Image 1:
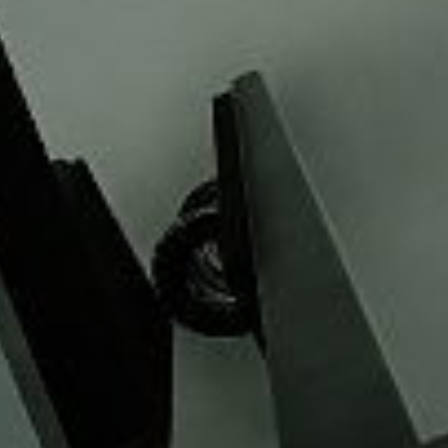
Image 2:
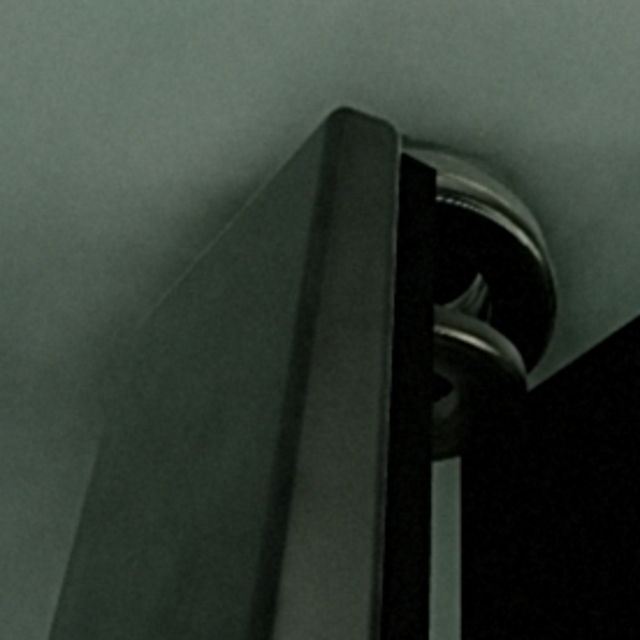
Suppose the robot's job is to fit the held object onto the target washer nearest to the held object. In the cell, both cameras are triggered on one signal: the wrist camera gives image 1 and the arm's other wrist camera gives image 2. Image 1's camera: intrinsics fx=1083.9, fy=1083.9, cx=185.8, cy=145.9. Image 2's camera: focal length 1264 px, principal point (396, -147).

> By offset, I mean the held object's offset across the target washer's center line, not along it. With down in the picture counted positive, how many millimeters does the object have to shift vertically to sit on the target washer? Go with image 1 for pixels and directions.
-2.4 mm
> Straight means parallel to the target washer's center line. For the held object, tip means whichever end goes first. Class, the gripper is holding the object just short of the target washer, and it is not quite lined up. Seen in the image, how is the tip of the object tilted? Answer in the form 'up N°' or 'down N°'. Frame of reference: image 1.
up 10°
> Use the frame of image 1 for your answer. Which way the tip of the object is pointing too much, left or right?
It points too much to the left.
